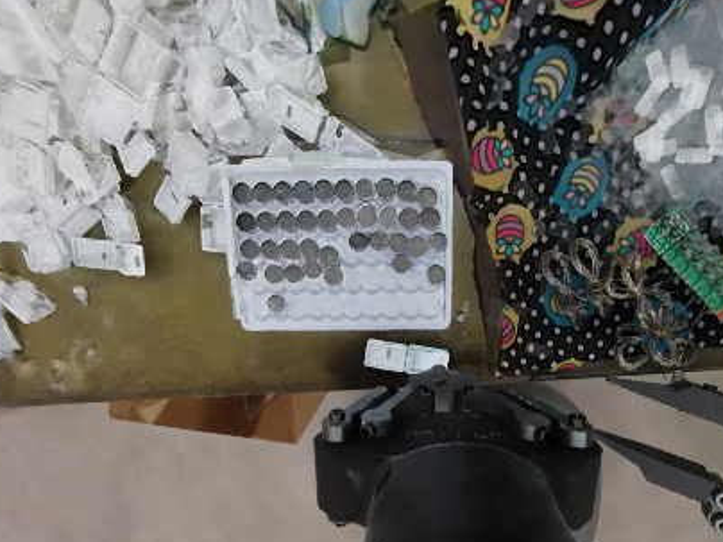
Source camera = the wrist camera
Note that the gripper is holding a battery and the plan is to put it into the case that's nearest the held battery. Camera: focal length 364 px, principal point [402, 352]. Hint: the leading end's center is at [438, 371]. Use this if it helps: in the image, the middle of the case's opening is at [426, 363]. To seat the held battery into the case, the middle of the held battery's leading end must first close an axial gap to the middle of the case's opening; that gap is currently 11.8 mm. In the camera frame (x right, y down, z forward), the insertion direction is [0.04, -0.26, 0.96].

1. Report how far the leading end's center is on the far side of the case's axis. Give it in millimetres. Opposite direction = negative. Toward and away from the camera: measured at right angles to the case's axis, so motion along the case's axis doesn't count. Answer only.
2.7
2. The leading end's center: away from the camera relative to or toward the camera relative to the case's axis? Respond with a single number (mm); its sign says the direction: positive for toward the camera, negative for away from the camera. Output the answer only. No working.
-2.7
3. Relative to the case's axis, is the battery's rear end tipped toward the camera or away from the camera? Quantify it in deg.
Can't tell exactly from this view: somewhere between 5 deg toward and 77 deg away. I'd look again from closer, or from another side.
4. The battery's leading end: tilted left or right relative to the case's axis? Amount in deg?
Can't tell exactly from this view: probably between 66 deg left and 17 deg right. I'd look again from closer, or from another side.
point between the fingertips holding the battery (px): [438, 373]
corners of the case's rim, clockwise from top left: [410, 349], [447, 355], [442, 377], [406, 370]
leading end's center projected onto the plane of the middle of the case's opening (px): [437, 365]
